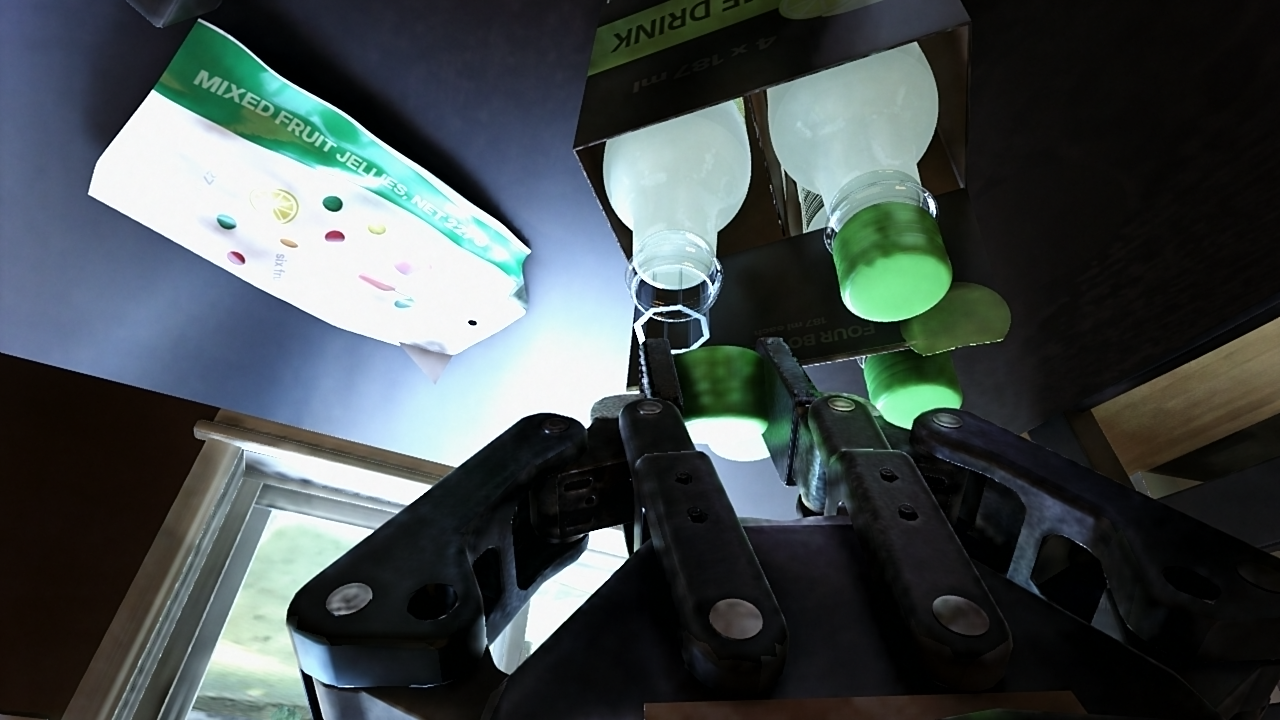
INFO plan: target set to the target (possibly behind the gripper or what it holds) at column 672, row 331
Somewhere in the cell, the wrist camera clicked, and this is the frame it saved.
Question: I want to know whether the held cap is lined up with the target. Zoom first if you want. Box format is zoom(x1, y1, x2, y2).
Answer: zoom(570, 180, 870, 480)
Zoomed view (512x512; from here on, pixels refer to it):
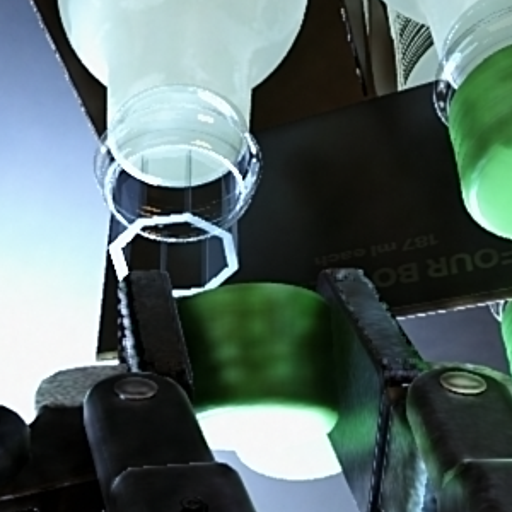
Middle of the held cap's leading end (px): [245, 314]
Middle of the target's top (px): [174, 257]
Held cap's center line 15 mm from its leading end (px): [252, 411]
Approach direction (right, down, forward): [0.05, -0.78, 0.62]
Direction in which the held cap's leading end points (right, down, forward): [-0.03, -0.93, 0.37]
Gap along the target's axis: 12 mm
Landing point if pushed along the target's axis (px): [244, 253]
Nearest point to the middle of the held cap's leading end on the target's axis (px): [173, 318]
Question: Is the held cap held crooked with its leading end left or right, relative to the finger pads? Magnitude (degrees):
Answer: 0°
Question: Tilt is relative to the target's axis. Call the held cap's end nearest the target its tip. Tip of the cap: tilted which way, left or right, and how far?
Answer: 3° to the left
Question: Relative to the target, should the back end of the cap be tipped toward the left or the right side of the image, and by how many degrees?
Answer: Toward the left side, 3 degrees
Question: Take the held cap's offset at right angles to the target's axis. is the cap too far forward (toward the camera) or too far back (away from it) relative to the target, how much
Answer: too far forward, 1 mm
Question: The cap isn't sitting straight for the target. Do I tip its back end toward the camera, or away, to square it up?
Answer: Toward
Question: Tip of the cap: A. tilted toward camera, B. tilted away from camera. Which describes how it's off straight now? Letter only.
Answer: A
